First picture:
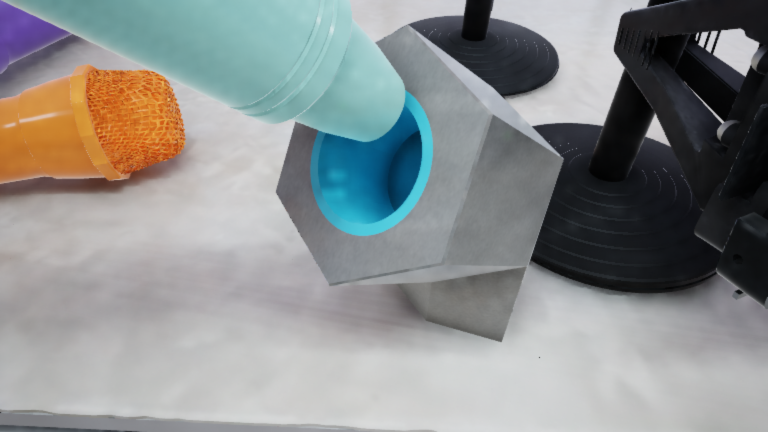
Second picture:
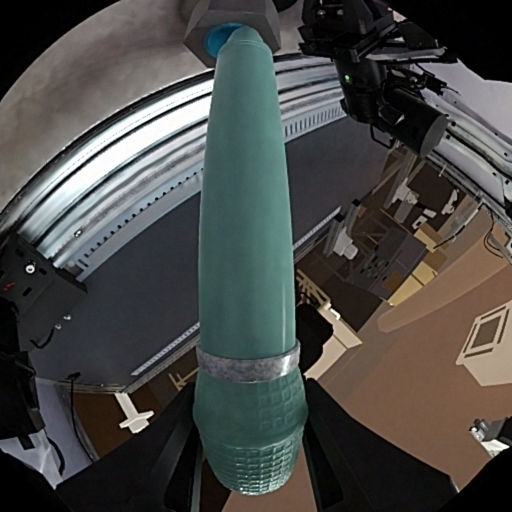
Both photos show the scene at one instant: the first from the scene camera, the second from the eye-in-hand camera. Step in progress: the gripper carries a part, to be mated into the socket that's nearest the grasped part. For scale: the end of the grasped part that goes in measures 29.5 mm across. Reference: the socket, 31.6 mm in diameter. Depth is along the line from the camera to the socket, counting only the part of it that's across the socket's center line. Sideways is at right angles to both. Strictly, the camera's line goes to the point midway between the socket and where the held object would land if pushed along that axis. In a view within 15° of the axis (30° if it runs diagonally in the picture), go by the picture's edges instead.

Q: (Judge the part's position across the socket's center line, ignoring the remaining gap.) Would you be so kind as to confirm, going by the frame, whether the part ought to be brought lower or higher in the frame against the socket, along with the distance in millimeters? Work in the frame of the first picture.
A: Lower, 12.0 mm

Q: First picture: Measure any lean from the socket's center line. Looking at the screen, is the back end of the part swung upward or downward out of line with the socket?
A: upward

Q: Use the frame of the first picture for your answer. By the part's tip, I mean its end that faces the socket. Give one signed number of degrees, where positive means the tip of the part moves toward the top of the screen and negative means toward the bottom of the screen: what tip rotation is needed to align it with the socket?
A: 7

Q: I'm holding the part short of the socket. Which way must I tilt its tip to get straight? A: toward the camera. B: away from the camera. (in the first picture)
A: B

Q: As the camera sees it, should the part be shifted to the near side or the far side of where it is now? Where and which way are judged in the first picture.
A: the far side

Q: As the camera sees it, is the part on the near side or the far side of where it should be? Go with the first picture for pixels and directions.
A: the near side
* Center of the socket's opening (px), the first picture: [366, 158]
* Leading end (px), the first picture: [378, 108]
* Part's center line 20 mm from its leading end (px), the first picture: [317, 67]
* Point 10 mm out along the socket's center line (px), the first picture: [338, 150]
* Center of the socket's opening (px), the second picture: [232, 43]
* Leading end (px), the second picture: [245, 36]
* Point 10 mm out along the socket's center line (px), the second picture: [231, 52]
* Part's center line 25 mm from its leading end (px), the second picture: [244, 56]
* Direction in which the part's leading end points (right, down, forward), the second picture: [-0.02, -1.00, 0.08]
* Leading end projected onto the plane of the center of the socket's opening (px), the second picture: [245, 34]
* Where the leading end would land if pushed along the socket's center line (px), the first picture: [385, 112]

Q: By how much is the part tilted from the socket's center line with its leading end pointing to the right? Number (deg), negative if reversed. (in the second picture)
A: 0

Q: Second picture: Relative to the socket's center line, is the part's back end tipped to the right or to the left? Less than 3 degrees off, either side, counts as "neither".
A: neither
